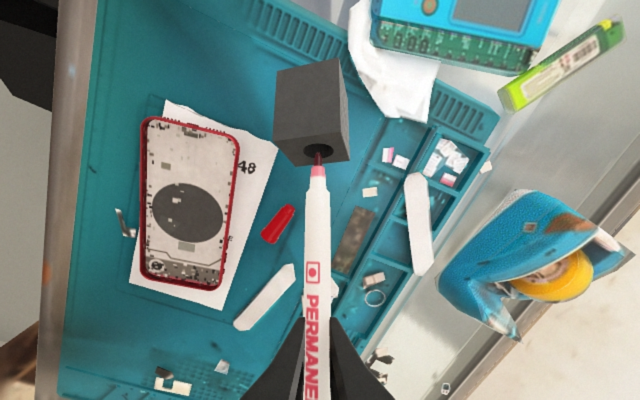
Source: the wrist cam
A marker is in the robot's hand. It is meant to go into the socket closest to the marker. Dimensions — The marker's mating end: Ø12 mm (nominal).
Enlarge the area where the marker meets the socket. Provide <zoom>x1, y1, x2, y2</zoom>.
<zoom>280, 130, 380, 230</zoom>
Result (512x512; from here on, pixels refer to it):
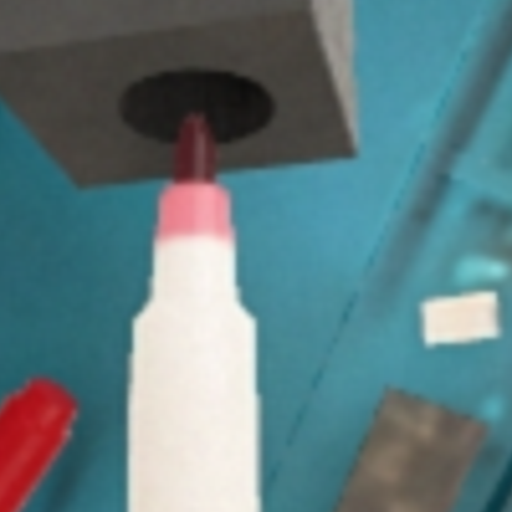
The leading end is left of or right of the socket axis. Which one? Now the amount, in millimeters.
0 mm
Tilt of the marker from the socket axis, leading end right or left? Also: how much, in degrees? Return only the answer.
0°
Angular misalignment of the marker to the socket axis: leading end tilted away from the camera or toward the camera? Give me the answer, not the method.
Toward
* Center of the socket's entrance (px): [196, 109]
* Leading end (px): [195, 115]
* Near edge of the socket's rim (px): [196, 68]
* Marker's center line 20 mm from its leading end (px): [194, 307]
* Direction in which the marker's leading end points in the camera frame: [0.00, -0.98, 0.22]
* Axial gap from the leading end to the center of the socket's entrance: 1 mm
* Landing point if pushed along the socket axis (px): [195, 107]
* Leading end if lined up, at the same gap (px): [196, 116]
